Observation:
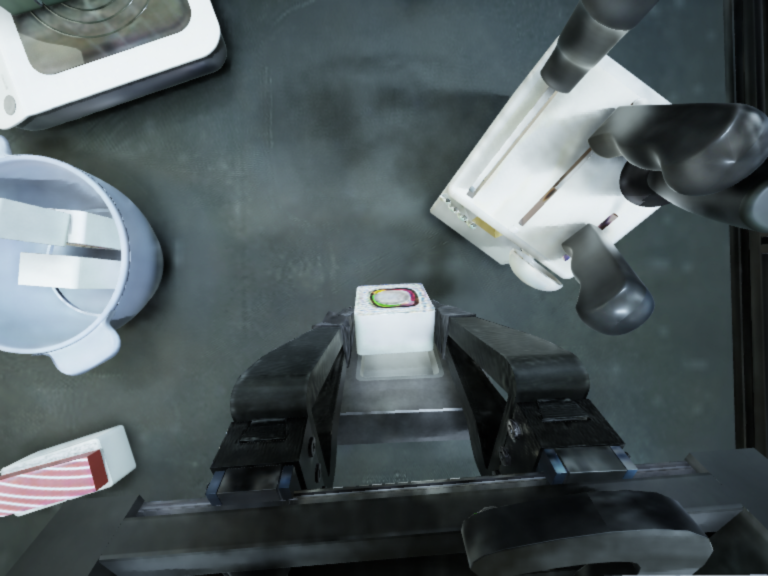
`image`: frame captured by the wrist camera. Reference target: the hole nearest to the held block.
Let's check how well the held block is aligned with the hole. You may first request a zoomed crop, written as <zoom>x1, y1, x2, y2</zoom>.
<zoom>320, 290, 470, 440</zoom>
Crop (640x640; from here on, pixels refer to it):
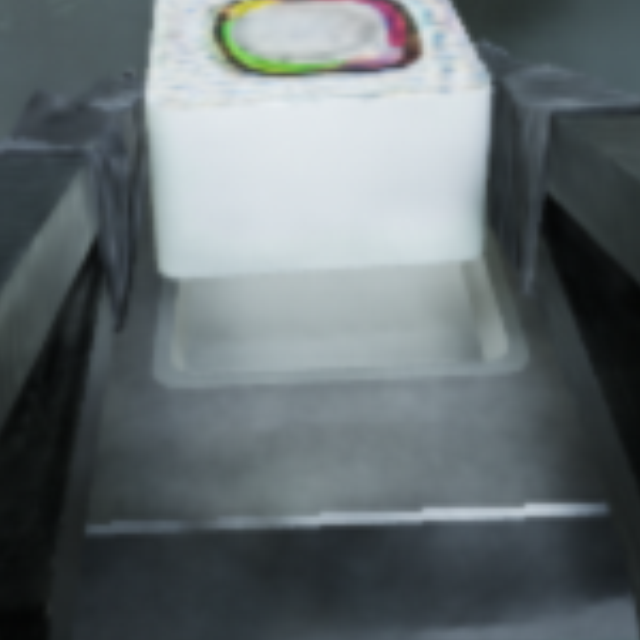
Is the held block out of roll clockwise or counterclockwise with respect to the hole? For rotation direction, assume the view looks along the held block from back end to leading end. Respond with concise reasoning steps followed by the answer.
Across its leading end, its midline runs from (160, 193) to (456, 177)
Matched to the hole, that would run from (160, 190) to (458, 180)
So it's rolled about 2° counterclockwise
Answer: counterclockwise
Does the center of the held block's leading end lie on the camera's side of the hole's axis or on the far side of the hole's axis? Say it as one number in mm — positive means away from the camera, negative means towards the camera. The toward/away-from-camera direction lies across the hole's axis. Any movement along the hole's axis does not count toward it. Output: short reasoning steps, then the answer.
Leading end at (309, 185), hole at (331, 262)
Gap along the axis ≈ 10.7 mm
Pushed straight in, it lands at (311, 254)
Its miss has a component of 7.8 px away from the camera
Scale that way ≈ 4.74 px/mm
Offset = 7.8 / 4.74 = 1.6 mm
Answer: +1.6
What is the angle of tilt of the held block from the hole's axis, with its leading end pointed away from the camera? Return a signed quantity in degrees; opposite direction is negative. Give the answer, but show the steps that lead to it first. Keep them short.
If it were straight, the held block would be seen about 56° from end-on
It's seen about 58° from end-on
Its back end leans 58 - 56 = 2° away from the camera, so its leading end points towards the camera
Answer: -2
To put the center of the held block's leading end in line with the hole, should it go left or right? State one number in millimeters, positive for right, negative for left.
+2.6
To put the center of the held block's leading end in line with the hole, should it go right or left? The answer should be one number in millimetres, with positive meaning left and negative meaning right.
-2.6
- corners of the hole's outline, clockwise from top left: (184, 183), (458, 172), (515, 361), (170, 374)
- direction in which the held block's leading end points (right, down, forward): [0.02, 0.92, 0.39]
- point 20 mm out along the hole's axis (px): (330, 128)
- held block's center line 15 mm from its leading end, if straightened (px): (307, 81)
